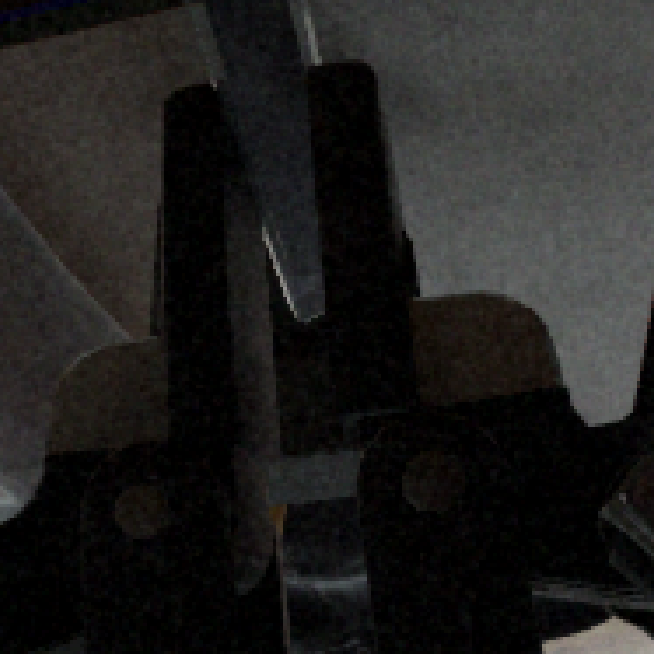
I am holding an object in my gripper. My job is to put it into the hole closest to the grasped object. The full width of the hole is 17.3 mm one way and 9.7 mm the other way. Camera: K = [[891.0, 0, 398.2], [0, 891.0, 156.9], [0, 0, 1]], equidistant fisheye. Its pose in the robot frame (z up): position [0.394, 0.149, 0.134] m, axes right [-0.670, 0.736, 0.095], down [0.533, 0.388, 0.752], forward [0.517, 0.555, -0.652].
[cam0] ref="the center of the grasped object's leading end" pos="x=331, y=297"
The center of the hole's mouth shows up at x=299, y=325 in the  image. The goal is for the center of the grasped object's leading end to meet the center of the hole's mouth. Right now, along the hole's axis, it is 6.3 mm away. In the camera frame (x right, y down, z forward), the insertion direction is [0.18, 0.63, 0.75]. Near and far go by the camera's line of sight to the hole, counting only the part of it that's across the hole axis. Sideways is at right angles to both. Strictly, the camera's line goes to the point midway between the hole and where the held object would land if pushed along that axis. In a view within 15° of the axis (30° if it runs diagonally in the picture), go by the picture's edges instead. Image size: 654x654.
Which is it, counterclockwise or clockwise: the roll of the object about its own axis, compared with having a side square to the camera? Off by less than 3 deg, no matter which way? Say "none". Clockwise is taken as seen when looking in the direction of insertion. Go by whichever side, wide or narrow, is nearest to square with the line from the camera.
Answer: Counterclockwise
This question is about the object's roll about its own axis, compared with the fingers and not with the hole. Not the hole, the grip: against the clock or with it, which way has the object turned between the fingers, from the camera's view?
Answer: against
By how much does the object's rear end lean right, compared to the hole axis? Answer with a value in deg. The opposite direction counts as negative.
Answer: 5
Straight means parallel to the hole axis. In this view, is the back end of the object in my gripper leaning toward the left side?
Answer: No
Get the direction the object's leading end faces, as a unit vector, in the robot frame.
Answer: [0.67, 0.74, 0.03]
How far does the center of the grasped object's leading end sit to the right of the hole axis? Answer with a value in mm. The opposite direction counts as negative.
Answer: 6.0
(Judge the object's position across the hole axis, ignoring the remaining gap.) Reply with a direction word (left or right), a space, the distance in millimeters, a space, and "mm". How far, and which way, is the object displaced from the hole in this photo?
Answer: right 6.0 mm
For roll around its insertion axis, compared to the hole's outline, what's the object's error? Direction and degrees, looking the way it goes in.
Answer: Counterclockwise 27°
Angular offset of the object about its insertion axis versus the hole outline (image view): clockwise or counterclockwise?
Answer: counterclockwise
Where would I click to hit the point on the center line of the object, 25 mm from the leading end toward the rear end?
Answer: x=297, y=182
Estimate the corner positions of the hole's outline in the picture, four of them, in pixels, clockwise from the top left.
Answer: x=243, y=307, x=353, y=288, x=358, y=345, x=243, y=363
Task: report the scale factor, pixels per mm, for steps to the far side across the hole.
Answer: 5.7
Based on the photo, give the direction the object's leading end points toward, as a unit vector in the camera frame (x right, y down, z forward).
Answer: [0.10, 0.67, 0.74]
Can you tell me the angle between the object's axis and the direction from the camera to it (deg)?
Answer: 35
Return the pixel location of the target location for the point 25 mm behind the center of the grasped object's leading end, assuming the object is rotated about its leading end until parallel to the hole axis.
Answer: x=280, y=189
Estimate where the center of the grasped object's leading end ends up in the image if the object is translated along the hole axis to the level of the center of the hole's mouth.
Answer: x=341, y=318
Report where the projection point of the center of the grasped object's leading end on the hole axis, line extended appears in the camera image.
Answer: x=287, y=304
